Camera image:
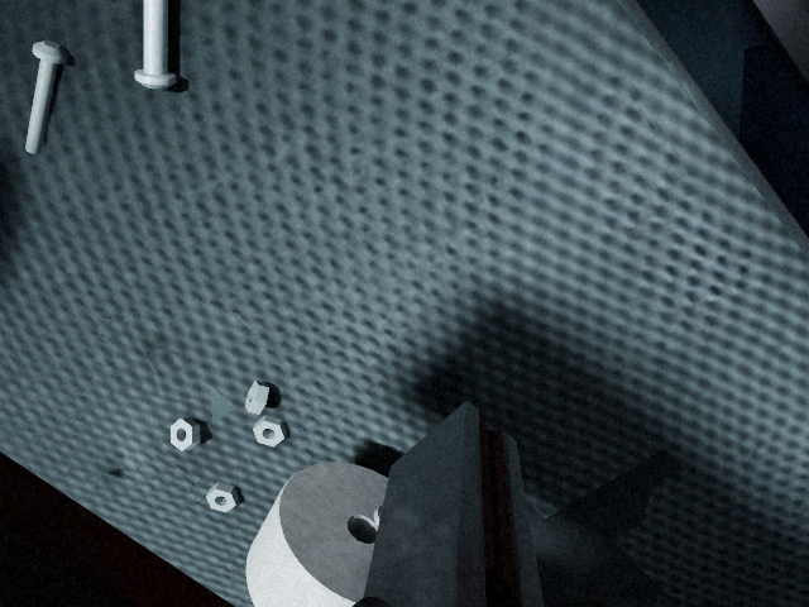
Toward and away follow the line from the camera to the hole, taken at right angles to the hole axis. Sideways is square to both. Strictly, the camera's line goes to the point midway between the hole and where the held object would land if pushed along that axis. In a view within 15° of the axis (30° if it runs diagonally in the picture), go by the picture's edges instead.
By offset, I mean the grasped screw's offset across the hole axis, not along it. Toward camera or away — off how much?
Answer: 3.0 mm away from the camera.

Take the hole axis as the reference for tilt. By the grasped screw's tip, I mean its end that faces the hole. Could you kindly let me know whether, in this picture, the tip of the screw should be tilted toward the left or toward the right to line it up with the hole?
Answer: The tip should be tilted toward the right.

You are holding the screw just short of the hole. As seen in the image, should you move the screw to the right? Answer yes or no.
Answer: No
